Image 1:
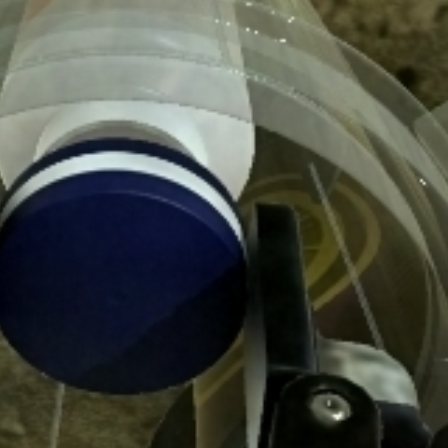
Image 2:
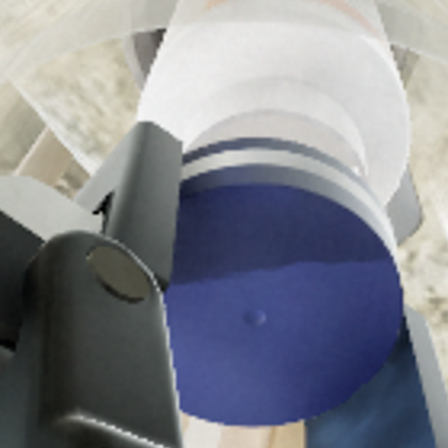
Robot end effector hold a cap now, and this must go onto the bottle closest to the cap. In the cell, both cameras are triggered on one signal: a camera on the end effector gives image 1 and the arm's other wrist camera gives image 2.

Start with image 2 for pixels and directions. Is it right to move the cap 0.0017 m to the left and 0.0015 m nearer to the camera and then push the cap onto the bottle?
Not yet. That move goes the wrong way. Tilt the cap's tail end 2° to the left and 4° further from the camera, pivoting on its leading end. Shift the cap 0.0017 m to the right and 0.0015 m nearer to the camera. Then guide it straight on.
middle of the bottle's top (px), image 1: (118, 201)
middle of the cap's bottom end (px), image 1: (119, 242)
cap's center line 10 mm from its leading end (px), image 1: (117, 283)
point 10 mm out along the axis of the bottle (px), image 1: (116, 232)
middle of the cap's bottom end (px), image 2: (254, 265)
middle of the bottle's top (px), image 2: (270, 200)
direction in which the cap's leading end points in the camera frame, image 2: [0.10, -0.30, 0.95]
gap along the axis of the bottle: 0.0161 m
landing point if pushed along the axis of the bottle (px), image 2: (259, 207)
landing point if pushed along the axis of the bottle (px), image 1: (122, 190)
